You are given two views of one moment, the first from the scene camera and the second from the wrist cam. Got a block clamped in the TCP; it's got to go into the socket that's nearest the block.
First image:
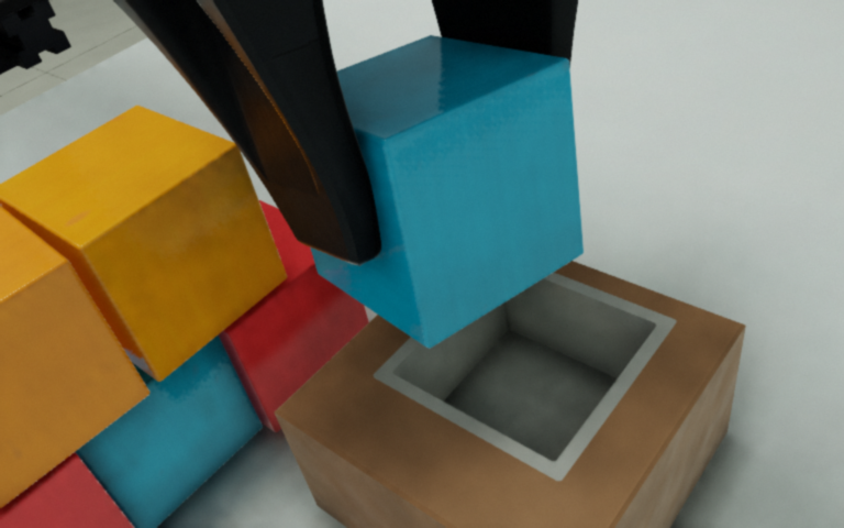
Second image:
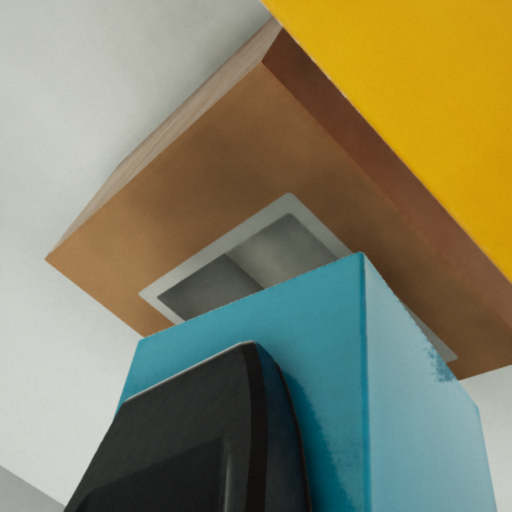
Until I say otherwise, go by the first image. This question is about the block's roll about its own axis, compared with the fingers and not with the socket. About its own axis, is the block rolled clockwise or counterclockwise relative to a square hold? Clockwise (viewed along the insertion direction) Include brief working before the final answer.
Across its leading end, its midline runs from [367, 309] to [516, 225]
Square in the fingers, that would run from [369, 310] to [514, 224]
So it's rolled about 2° clockwise
=> Clockwise

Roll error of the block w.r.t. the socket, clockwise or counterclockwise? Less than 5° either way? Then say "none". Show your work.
Across its leading end, its midline runs from [367, 309] to [516, 225]
Matched to the socket, that would run from [380, 316] to [502, 221]
So it's rolled about 12° clockwise
=> Clockwise

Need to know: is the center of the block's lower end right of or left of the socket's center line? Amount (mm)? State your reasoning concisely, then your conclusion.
Leading end at [446, 265], socket at [523, 348]
Gap along the axis ≈ 19.7 mm
Pushed straight in, it lands at [458, 331]
Its miss has a component of 61.9 px left
Scale that way ≈ 4.64 px/mm
Offset = 61.9 / 4.64 = 13.3 mm
=> 13.3 mm left

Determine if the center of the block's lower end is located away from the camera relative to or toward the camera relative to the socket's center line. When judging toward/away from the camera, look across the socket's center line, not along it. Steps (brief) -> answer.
The first image: leading end at [446, 265], socket at [523, 348]
The second image: leading end at [310, 373], socket at [288, 323]
Let g be the gap along the axis, d the offset away from the first image's camera, and s the offset to the right in the first image
s ≈ -13.3 mm
In the first image it looks 18.2 mm out along the axis: 0.67 g + 0.74 d + 0.05 s = 18.2
In the second image it looks 5.7 mm across the axis (right is positive): 0.99 d + 0.14 s = 5.7
Solving: g = 19.7 mm, d = 7.6 mm
=> Away

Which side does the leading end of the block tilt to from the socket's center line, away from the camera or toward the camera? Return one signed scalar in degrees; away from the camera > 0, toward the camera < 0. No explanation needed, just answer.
-10

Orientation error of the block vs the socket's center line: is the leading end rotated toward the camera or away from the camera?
Toward
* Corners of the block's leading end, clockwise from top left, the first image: [317, 275], [459, 201], [585, 254], [429, 351]
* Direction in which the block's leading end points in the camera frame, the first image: [0.17, 0.84, 0.51]
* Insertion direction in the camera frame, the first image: [0.16, 0.74, 0.65]
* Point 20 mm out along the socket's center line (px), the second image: [260, 408]
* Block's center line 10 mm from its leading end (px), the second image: [307, 429]
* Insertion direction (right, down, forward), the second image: [0.28, -0.66, 0.70]
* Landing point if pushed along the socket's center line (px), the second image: [333, 286]
